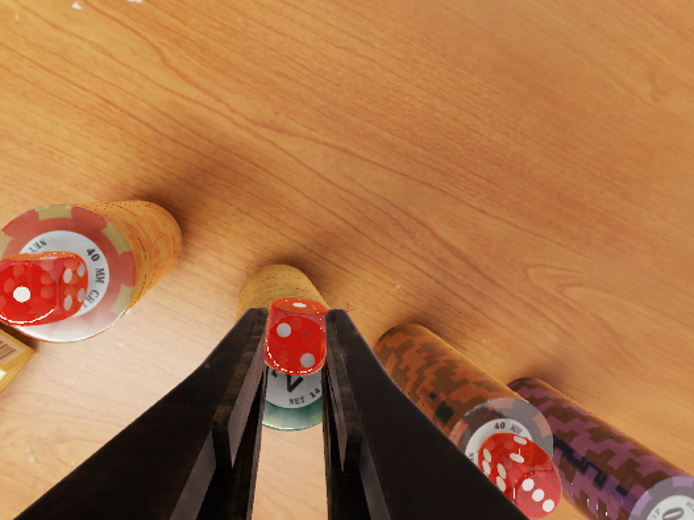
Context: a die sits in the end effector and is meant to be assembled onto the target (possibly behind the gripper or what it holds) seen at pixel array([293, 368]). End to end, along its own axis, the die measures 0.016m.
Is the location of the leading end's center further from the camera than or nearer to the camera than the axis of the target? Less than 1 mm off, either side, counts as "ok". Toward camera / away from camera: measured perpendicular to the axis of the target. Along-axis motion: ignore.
nearer
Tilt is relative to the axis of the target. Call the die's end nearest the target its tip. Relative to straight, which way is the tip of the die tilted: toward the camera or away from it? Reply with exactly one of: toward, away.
away
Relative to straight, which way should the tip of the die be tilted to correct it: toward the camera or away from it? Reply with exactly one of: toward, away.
toward
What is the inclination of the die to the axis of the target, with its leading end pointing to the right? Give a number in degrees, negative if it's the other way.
+7
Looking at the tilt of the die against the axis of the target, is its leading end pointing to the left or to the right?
right
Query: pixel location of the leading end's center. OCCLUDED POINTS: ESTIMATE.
(296, 323)
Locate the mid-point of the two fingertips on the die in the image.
(295, 326)
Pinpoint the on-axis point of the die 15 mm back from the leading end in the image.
(295, 343)
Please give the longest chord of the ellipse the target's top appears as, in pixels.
131 px
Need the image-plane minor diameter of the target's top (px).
123 px
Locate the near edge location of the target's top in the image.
(276, 308)
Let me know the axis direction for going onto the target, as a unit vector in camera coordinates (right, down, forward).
[-0.11, -0.06, 0.99]
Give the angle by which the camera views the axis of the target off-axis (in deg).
28°
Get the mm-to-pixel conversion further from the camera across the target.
3.1
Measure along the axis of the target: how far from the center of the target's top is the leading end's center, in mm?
2.6 mm
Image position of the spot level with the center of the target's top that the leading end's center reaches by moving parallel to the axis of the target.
(295, 320)
